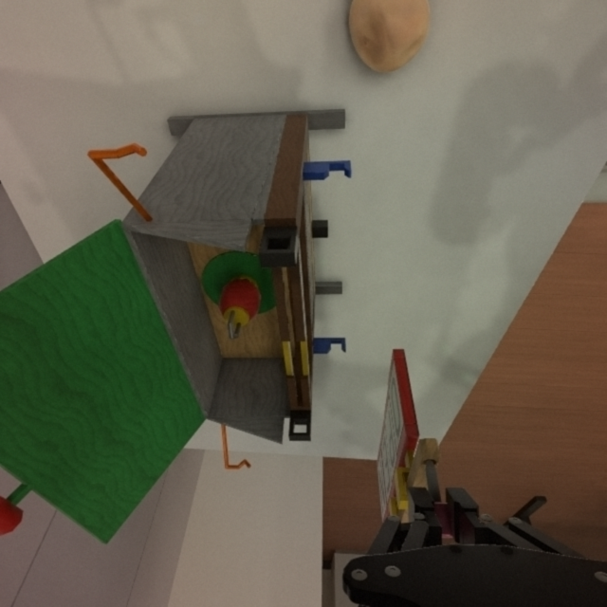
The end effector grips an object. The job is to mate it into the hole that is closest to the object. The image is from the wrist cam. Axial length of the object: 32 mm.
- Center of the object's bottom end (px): [429, 460]
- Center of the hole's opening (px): [429, 462]
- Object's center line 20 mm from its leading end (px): [436, 506]
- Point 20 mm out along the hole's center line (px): [437, 505]
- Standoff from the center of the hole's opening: 0.8 mm
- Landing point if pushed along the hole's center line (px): [429, 459]
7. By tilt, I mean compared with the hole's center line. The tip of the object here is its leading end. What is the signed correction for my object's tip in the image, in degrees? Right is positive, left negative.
-3°
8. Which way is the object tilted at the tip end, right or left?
Right
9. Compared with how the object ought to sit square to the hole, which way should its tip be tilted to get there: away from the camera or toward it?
Away from the camera
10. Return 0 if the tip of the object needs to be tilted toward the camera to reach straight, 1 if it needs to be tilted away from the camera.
1
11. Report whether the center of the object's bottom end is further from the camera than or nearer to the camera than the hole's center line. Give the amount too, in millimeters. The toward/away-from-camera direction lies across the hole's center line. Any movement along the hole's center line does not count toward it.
Nearer, 3.6 mm
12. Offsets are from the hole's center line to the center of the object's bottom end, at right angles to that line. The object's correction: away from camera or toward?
Away from the camera.
